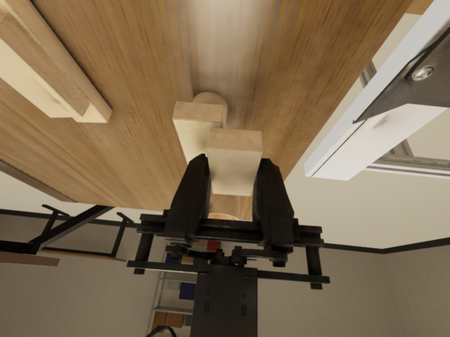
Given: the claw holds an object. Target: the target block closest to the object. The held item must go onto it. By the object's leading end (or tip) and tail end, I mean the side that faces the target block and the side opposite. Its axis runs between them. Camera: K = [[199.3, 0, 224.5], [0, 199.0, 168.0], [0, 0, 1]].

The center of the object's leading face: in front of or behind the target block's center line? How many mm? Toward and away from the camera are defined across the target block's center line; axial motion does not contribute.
4.1 mm in front
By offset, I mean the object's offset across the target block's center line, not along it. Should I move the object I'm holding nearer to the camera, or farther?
I should move it farther.
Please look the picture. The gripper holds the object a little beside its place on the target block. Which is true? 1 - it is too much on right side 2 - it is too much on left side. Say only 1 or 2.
1
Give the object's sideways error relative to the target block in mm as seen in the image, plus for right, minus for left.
+22.5 mm
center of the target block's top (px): [202, 149]
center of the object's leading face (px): [233, 158]
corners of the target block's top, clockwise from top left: [170, 118], [223, 121], [224, 171], [188, 169]
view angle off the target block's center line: 57°
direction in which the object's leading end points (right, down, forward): [0.08, -0.86, 0.50]
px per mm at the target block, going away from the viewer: 0.8
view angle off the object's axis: 57°
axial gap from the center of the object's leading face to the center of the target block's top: 6.6 mm
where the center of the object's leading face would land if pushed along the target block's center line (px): [234, 150]
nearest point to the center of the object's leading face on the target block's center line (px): [201, 157]
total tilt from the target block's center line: 1°
